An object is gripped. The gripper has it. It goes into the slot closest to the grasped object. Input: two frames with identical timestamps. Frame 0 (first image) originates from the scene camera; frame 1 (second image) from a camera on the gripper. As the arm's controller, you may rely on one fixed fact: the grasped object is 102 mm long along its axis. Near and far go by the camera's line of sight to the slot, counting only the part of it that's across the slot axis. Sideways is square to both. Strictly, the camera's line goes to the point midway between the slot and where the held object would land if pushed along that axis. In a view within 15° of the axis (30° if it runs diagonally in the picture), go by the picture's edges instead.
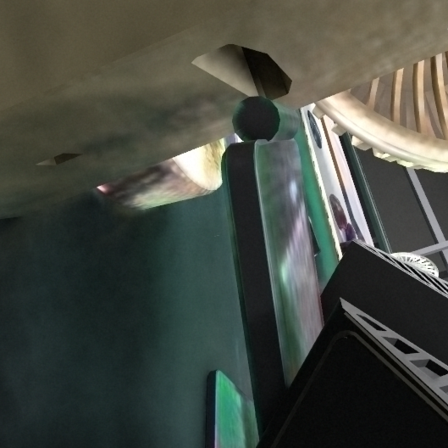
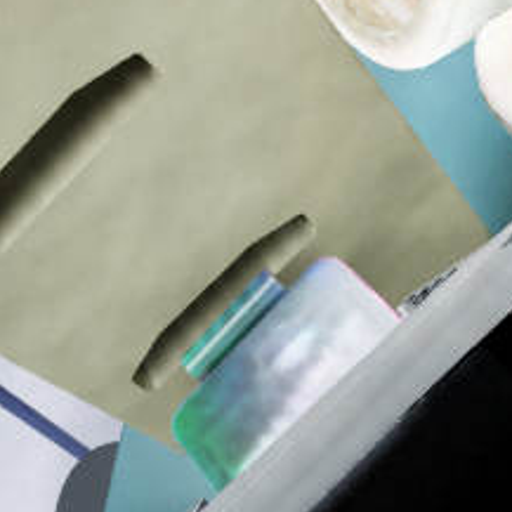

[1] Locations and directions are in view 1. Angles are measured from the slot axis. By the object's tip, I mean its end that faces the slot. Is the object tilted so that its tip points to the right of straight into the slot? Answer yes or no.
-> yes
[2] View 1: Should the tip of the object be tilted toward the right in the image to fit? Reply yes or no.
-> no
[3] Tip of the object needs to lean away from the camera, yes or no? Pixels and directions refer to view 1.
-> Yes
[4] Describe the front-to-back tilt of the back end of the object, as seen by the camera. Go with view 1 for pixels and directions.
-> Leaning away from the camera
